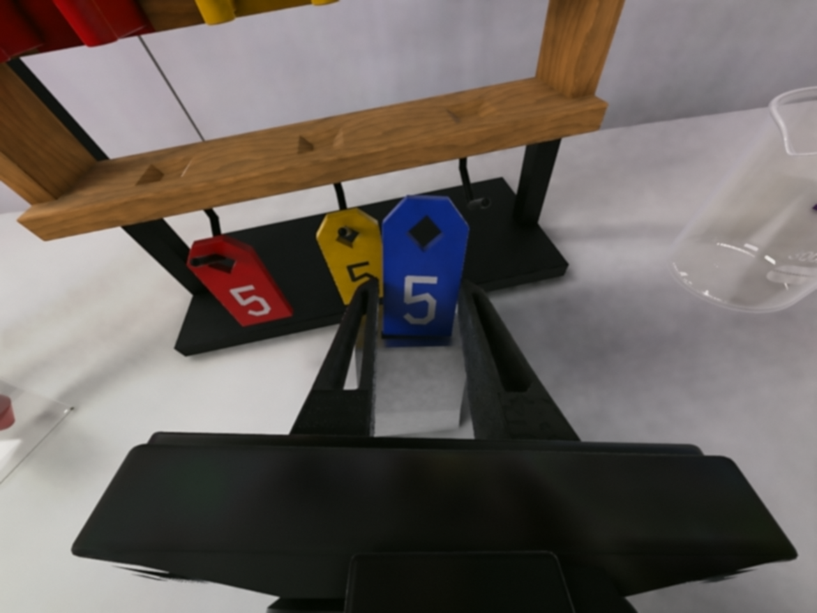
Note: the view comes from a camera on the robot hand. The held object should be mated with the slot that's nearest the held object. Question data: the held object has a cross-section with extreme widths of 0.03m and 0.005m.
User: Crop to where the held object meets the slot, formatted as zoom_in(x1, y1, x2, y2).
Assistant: zoom_in(300, 150, 550, 400)
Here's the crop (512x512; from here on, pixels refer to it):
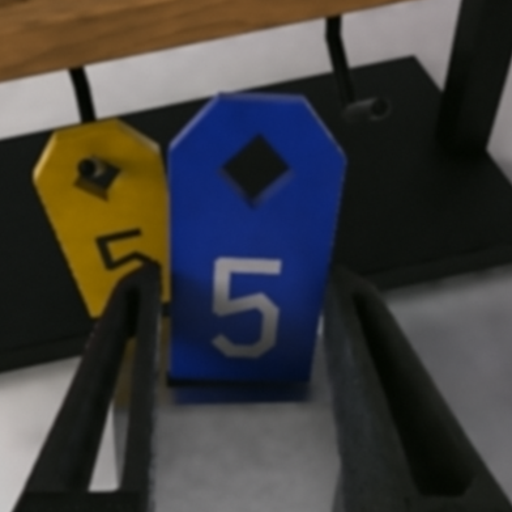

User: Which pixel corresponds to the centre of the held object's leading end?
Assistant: [240, 373]

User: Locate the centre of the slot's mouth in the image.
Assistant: [237, 377]

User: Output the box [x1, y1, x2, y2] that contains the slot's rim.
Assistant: [165, 368, 311, 387]

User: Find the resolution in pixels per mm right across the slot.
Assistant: 4.6

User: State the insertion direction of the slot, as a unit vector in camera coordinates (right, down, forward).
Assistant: [-0.03, 0.87, 0.50]

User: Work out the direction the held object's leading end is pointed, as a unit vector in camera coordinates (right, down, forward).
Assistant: [-0.04, 0.83, 0.56]

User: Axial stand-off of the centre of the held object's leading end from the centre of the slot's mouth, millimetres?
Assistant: 0.8 mm

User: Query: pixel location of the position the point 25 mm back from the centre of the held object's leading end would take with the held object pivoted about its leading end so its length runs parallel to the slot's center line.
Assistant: [246, 268]

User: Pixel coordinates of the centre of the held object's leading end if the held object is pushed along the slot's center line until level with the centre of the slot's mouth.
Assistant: [239, 376]

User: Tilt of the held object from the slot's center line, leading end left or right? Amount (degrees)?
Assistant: 1° left

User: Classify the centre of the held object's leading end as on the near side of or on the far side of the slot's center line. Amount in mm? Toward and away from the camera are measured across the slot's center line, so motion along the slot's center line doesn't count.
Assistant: 0.4 mm to the far side

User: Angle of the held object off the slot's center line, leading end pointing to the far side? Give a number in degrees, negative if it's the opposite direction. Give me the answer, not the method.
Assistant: 4

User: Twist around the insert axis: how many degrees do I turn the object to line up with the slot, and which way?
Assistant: 5°, counterclockwise

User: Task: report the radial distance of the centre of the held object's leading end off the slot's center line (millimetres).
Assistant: 0.6
